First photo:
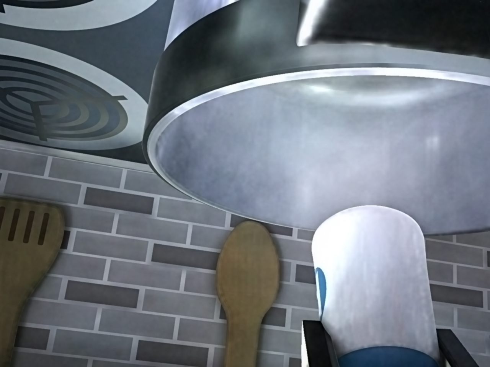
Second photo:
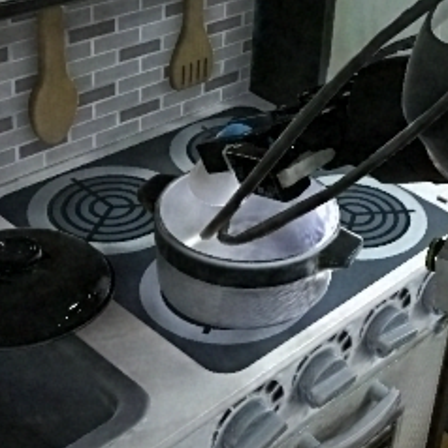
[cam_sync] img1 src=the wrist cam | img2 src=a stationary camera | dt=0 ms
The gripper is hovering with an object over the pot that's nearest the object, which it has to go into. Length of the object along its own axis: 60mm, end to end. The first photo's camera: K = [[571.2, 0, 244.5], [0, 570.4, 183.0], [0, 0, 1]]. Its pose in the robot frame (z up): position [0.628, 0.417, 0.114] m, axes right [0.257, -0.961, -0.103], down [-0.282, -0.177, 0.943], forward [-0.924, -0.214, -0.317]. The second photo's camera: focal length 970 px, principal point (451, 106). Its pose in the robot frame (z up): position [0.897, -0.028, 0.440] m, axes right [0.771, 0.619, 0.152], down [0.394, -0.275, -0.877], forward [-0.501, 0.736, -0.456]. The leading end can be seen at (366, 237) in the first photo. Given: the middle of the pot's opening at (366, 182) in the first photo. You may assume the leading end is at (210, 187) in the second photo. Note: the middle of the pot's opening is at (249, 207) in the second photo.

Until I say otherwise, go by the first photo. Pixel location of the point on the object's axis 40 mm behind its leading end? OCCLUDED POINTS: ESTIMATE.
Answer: (380, 353)
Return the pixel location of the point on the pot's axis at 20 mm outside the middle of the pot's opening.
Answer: (364, 253)
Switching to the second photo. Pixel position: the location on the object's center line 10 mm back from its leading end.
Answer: (216, 178)
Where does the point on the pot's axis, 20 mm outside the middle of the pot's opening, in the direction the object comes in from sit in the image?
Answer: (251, 183)
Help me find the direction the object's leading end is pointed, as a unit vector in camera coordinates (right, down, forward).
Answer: [-0.52, 0.63, 0.57]
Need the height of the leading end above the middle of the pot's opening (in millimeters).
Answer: 8.4 mm
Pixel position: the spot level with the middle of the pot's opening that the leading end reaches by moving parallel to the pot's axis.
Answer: (210, 197)
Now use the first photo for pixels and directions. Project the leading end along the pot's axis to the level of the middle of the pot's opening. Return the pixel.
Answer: (366, 212)
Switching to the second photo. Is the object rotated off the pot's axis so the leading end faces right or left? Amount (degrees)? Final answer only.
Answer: Left, 20°
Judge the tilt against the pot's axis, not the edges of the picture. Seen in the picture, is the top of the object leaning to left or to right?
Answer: right
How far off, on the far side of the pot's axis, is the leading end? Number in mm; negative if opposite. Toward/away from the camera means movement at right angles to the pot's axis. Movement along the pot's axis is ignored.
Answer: 10.6
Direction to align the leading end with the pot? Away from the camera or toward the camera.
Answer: Toward
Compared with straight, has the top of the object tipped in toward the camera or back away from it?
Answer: It has tipped 17 degrees in toward the camera.
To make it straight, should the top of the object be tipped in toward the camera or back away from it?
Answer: It should be tipped 17 degrees back away from the camera.
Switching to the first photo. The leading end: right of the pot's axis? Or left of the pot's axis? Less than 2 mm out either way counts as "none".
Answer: none
